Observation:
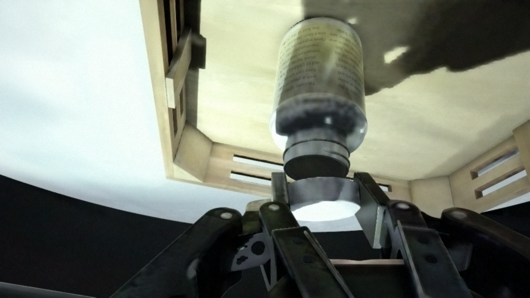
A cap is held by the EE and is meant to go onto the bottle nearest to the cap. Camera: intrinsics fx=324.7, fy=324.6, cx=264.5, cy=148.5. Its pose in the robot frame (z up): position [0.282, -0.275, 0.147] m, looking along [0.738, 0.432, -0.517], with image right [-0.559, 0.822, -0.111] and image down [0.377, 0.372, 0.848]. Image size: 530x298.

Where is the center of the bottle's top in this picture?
x=315, y=170

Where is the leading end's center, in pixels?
x=319, y=190

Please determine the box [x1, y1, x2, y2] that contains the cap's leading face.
[280, 176, 359, 201]

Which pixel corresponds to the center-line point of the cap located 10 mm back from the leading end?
x=320, y=209

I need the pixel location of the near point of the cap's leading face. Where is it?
x=320, y=176

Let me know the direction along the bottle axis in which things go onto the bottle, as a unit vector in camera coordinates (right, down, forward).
[0.11, -0.85, 0.52]

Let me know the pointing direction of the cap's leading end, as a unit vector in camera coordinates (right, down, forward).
[0.00, -0.90, 0.44]

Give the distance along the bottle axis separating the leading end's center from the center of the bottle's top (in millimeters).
12

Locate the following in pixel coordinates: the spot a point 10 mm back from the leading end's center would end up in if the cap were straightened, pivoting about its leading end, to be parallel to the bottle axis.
x=318, y=208

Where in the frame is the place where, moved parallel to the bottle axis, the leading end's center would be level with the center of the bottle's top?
x=319, y=170

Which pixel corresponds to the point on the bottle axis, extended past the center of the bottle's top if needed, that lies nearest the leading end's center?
x=314, y=190

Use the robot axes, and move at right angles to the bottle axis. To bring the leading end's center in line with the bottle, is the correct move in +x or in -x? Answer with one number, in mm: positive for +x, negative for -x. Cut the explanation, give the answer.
2

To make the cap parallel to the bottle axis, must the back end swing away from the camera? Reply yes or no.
No

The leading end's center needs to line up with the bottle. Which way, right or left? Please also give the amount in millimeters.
2 mm left

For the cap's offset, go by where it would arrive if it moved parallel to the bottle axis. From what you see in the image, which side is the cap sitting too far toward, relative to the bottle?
The right

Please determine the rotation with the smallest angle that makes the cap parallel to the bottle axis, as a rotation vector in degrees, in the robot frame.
[8, -1, 0]

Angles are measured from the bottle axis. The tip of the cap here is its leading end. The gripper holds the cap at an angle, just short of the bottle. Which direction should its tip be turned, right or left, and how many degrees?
Right, 6 degrees

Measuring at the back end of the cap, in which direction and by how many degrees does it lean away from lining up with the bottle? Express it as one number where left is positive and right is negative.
-6°

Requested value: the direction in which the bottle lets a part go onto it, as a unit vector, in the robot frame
[0.00, 0.00, -1.00]
